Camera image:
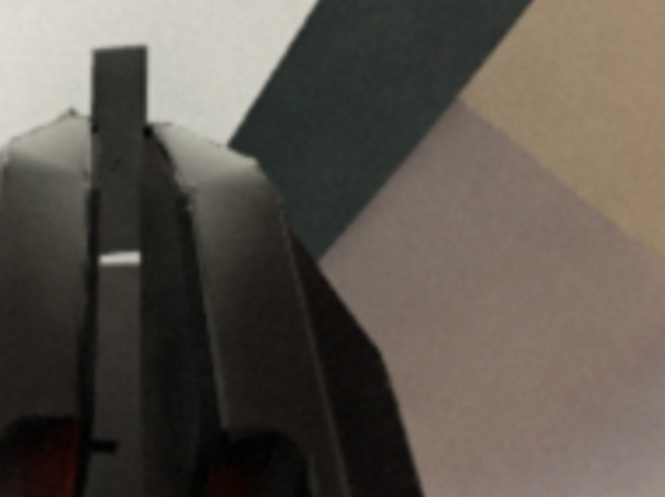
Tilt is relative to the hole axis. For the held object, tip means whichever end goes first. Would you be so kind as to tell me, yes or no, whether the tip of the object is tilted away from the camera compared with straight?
No
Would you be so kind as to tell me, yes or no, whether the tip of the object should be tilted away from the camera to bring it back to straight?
Yes
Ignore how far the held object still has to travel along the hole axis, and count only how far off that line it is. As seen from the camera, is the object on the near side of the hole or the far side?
far
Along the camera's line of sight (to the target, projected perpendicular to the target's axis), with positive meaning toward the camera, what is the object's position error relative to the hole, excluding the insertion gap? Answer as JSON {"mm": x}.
{"mm": -9.4}
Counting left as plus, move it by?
2.8 mm
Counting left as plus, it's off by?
-2.8 mm
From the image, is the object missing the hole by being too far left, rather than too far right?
No
